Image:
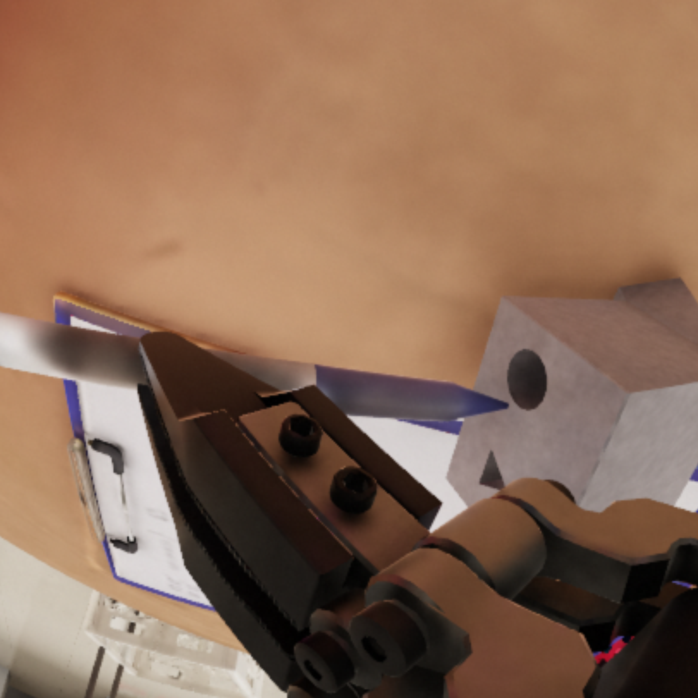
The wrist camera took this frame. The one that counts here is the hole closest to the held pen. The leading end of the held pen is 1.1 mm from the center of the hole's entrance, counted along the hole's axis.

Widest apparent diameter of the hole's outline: 61 px
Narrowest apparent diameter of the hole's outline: 39 px
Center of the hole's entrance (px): (526, 379)
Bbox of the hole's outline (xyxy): [507, 349, 547, 409]
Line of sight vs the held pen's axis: 56°
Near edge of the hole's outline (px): (547, 377)
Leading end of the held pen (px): (507, 405)

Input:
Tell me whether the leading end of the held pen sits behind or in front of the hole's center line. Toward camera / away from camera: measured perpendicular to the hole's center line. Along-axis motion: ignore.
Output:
Behind

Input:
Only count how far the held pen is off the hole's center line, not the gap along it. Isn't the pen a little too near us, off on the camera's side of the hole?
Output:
No
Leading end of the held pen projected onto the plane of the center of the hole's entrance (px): (510, 405)
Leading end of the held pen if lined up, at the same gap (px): (522, 380)

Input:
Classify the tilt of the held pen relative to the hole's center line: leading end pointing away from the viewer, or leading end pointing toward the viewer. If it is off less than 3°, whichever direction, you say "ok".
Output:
Toward

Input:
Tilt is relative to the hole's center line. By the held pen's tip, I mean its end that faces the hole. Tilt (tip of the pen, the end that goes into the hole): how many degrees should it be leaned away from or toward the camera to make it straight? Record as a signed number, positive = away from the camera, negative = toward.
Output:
4°
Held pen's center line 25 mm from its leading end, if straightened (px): (415, 415)

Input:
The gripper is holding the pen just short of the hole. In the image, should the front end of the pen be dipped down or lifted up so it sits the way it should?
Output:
up

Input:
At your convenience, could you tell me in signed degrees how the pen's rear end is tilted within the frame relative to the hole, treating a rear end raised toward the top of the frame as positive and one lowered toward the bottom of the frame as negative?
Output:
+9°
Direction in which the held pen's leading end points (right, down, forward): [0.86, 0.16, 0.49]
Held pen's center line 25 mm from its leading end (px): (411, 398)
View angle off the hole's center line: 50°
